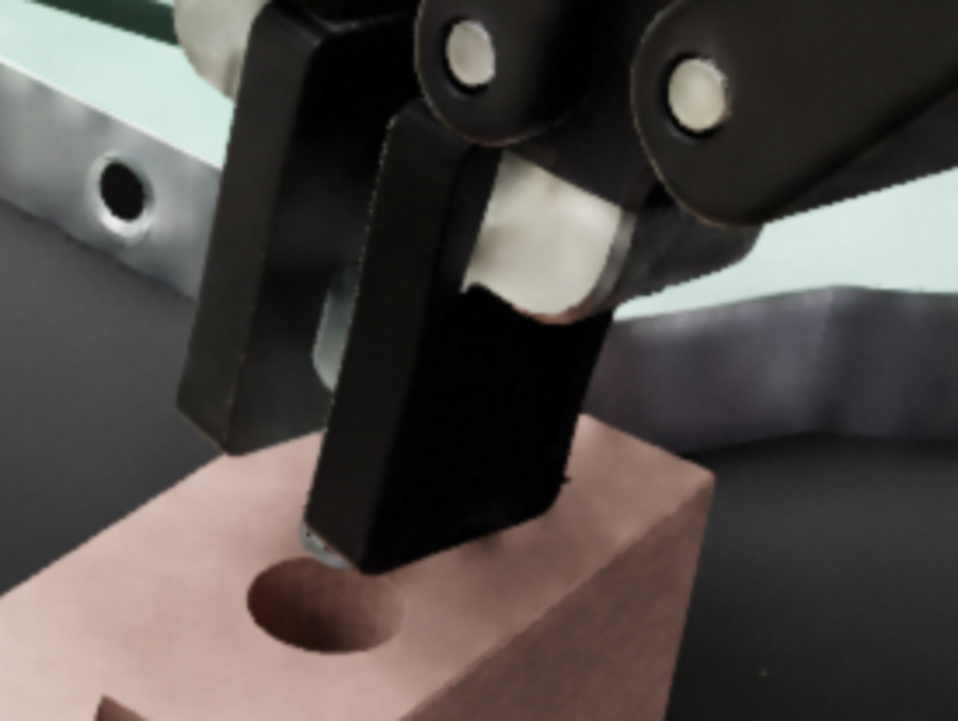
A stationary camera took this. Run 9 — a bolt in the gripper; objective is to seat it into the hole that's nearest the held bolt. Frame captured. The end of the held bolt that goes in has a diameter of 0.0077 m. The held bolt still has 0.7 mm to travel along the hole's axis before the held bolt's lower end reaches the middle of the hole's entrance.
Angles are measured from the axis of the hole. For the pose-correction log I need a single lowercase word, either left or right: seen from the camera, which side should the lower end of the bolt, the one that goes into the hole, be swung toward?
right
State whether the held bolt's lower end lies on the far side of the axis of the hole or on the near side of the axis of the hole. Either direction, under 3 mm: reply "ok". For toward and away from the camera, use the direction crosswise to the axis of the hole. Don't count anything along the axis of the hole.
far side
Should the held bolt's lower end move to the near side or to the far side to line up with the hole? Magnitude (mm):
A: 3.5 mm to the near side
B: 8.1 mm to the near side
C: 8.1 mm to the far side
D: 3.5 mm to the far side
B
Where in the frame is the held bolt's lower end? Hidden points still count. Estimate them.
(343, 540)
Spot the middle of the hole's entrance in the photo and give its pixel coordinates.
(327, 603)
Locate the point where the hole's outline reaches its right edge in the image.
(408, 612)
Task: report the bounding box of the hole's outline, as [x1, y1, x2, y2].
[245, 556, 408, 654]
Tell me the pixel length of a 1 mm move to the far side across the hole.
7.4
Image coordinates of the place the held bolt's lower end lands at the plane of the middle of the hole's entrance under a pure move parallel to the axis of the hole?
(342, 547)
